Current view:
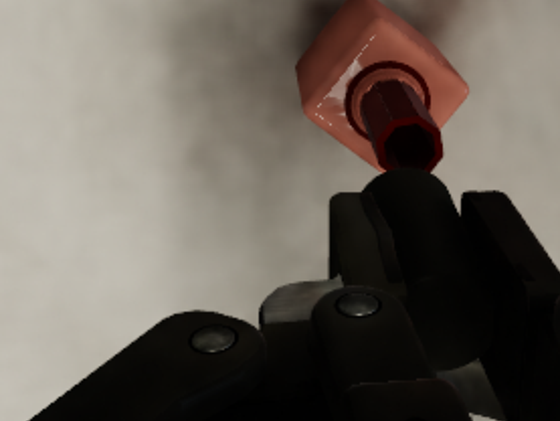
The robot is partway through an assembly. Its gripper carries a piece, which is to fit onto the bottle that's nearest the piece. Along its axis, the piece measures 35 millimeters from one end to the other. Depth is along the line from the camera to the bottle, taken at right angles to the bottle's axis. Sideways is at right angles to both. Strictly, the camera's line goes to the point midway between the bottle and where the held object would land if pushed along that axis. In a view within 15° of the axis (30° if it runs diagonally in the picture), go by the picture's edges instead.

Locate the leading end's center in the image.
[403, 210]

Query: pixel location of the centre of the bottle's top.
[409, 148]

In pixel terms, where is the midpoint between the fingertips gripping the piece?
[413, 246]

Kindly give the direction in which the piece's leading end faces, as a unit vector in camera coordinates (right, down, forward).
[0.00, -0.37, 0.93]

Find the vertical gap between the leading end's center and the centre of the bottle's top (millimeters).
12 mm

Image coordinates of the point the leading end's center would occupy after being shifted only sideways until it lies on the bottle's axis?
[420, 170]

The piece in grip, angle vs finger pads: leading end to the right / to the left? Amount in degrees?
0 degrees

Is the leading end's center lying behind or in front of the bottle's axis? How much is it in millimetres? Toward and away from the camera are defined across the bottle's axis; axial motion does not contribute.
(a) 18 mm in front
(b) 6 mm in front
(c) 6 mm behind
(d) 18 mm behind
c

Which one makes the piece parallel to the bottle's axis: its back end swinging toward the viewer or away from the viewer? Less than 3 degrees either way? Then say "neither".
Toward
